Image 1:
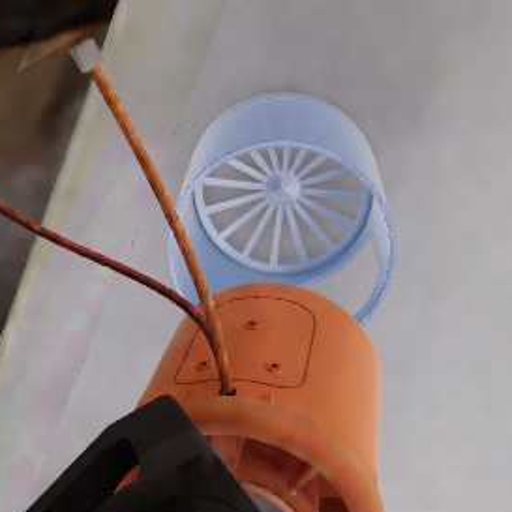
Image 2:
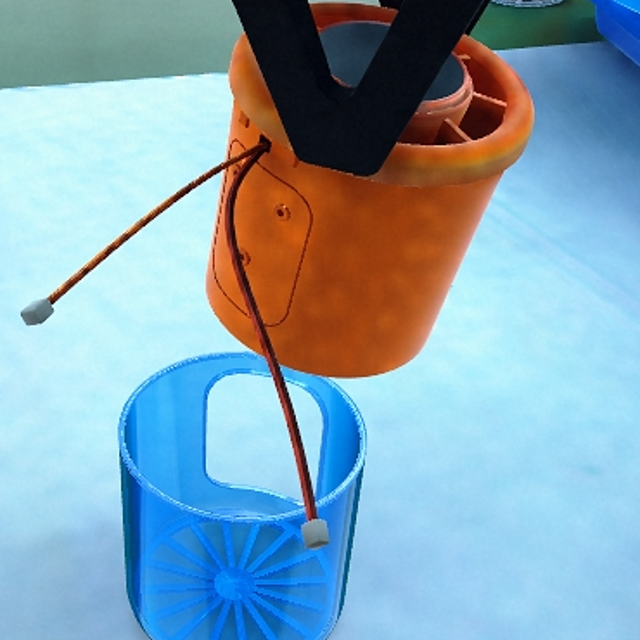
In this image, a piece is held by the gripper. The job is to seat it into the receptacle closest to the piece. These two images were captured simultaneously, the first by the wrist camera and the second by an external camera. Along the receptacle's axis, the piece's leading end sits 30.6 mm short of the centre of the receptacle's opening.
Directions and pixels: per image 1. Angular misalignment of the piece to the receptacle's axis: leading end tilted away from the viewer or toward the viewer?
toward

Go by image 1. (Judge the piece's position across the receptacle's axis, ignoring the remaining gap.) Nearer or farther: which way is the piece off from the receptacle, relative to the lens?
Farther

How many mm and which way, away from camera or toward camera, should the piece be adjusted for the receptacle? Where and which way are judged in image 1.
17.7 mm toward the camera.

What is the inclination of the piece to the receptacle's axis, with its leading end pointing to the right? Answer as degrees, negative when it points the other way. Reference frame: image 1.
7

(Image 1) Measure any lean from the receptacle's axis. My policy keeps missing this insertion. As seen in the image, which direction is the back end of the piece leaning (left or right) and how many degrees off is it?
Left, 7 degrees

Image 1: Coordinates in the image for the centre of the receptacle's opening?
(281, 255)

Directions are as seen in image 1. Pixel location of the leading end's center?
(273, 377)

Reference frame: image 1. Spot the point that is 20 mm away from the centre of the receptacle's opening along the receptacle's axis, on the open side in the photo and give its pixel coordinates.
(280, 287)

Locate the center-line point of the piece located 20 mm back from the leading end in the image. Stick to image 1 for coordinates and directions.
(259, 427)

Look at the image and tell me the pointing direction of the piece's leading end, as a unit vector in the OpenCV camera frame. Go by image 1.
[0.16, -0.59, 0.79]

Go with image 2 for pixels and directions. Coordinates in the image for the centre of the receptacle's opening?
(241, 429)

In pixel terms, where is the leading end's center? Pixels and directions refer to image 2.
(317, 299)

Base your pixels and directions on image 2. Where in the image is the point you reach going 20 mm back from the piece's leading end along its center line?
(339, 226)

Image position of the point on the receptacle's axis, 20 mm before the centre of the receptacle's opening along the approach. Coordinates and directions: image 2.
(244, 361)

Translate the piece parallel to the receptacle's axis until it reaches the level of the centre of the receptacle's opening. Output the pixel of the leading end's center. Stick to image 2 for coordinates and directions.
(308, 405)

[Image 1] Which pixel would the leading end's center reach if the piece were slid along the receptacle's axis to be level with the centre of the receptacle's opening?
(274, 322)
